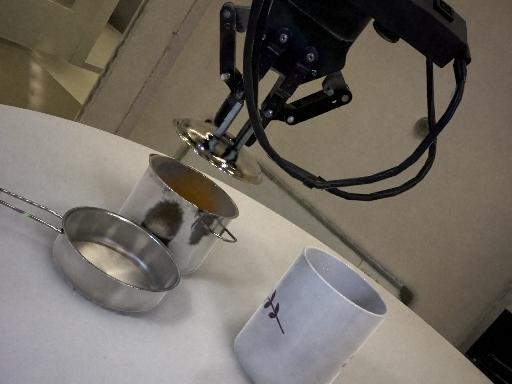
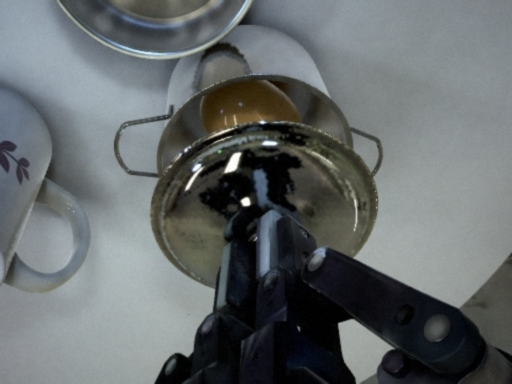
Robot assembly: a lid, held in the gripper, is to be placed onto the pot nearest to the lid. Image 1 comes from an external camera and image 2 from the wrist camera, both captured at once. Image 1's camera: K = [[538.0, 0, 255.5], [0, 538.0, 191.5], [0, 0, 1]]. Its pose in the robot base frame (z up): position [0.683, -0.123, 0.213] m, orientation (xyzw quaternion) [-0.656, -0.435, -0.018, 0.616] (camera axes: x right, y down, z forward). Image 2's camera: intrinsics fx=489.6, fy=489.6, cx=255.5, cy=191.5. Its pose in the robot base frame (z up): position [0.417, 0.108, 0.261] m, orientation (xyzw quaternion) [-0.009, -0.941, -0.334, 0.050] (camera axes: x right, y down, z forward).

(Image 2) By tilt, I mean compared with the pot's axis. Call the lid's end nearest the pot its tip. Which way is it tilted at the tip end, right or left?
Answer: right
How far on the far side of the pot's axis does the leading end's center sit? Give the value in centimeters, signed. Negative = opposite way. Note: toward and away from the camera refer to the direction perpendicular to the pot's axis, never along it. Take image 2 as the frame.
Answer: 0.02
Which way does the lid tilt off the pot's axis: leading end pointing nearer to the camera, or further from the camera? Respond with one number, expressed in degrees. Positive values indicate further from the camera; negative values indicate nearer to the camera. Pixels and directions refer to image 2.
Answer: 1
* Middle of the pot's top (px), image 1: (195, 185)
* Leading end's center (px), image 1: (219, 151)
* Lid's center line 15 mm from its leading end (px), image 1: (228, 137)
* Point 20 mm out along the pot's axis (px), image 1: (207, 168)
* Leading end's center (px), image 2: (265, 219)
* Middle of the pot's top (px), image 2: (256, 165)
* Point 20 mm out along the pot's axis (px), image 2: (261, 191)
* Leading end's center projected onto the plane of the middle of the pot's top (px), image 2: (256, 165)
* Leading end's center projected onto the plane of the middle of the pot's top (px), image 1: (195, 186)
